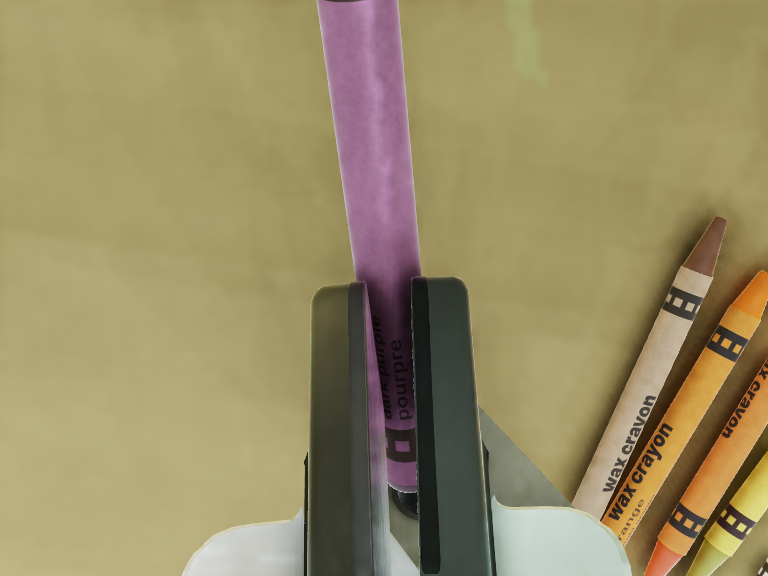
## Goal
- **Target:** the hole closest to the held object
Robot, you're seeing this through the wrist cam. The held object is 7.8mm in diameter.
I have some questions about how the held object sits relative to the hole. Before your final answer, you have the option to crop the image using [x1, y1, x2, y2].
[220, 166, 630, 576]
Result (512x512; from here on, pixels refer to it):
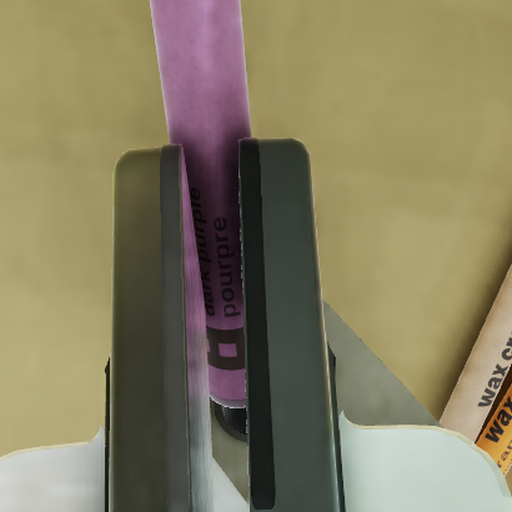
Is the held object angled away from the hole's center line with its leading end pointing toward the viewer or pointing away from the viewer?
Toward
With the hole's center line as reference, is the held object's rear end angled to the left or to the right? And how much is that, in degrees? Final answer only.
Left, 1 degree
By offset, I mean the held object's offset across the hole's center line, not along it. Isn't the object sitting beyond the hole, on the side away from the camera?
No
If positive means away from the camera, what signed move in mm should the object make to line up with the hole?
+4.4 mm
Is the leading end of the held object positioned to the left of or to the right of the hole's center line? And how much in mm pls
Left, 2.0 mm
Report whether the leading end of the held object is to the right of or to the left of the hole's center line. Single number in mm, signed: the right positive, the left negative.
-2.0
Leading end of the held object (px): (238, 385)
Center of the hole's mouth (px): (256, 405)
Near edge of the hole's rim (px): (258, 436)
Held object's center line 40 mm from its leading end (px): (204, 86)
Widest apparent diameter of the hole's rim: 69 px
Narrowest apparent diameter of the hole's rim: 60 px
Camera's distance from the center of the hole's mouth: 13.8 cm
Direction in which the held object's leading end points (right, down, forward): [0.10, 0.81, 0.58]
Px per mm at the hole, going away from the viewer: 7.1
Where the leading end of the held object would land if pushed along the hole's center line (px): (242, 438)
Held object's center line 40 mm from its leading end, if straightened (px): (217, 138)
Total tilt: 11 degrees
